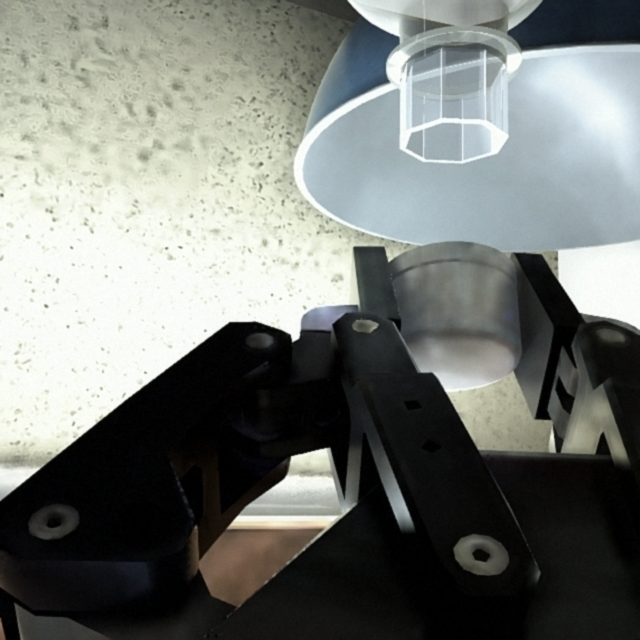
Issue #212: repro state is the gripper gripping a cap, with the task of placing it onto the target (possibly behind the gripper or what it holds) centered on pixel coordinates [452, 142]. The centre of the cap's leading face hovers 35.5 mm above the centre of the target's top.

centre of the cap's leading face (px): [445, 280]
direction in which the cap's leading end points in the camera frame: [0.03, -0.87, 0.50]
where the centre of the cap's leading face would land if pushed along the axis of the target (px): [446, 136]
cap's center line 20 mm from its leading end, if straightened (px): [445, 366]
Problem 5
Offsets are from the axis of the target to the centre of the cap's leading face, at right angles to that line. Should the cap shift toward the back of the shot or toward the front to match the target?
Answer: Toward the back
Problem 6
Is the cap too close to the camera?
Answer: Yes.
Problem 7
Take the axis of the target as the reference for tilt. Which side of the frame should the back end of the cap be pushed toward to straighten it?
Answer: Left
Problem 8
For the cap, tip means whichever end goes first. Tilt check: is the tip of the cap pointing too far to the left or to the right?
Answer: left
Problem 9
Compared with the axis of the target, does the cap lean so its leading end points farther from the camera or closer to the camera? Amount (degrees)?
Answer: farther, 19.1°
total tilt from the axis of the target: 19.4°
